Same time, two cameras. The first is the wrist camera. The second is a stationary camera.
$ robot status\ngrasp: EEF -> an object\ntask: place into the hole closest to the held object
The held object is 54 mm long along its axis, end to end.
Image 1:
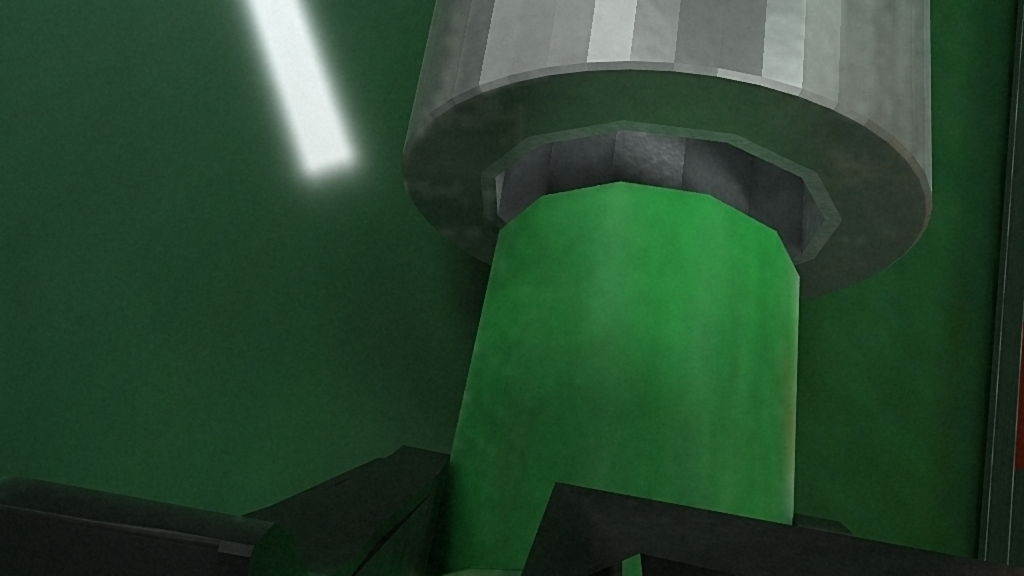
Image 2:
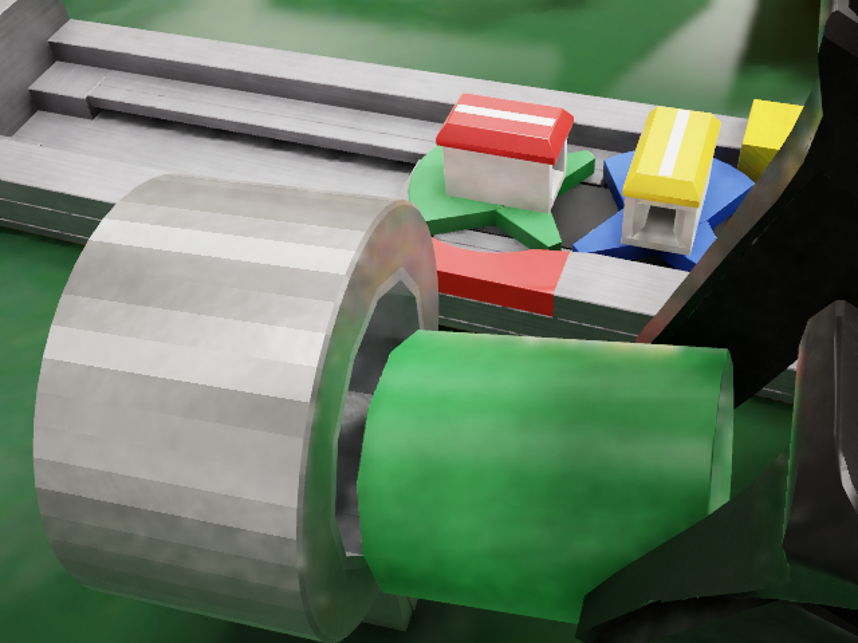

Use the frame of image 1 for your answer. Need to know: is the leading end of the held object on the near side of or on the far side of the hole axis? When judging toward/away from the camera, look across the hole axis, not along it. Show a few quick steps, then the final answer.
Image 1: leading end at (642, 272), hole at (652, 217)
Image 2: leading end at (411, 461), hole at (383, 419)
Let g be the gap along the axis, d the offset away from image 1's camera, and s the offset to the right in image 1
s ≈ -0.7 mm
In image 1 it looks 8.8 mm out along the axis: 0.9 g + 0.44 d = 8.8
In image 2 it looks 6.6 mm across the axis (down is positive): 0.5 d - 0.86 s = 6.6
Solving: g = 3.9 mm, d = 12.0 mm
=> Far side
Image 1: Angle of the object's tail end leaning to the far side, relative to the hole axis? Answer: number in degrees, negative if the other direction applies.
-9
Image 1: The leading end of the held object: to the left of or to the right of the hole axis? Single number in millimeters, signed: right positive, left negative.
-0.7
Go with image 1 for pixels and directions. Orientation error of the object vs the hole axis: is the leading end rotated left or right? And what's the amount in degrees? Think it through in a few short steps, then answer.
Leading end at (642, 272)
30 mm back along its center line: (620, 450)
If it were straight, that would be at (622, 459)
The difference has a component of 2.4 px left
At about 6.97 px/mm, that's 2.4 / 6.97 = 0.3 mm
Its tail end leans asin(0.3 / 30) = 1° that way, so its leading end points right
=> Right, 1°
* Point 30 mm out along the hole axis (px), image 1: (631, 414)
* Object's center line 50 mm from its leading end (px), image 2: (695, 492)
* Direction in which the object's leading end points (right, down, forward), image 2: [-0.93, -0.05, 0.35]
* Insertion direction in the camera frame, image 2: [-0.96, -0.14, 0.23]
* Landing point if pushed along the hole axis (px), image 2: (391, 457)
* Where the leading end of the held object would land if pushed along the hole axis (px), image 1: (644, 250)
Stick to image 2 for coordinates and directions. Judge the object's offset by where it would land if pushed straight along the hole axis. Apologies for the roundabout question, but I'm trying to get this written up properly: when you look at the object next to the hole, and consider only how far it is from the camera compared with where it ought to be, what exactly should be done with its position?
Move it closer to the camera
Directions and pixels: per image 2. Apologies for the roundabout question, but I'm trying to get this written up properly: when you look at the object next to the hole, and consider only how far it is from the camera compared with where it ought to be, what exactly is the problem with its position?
It's too far from the camera
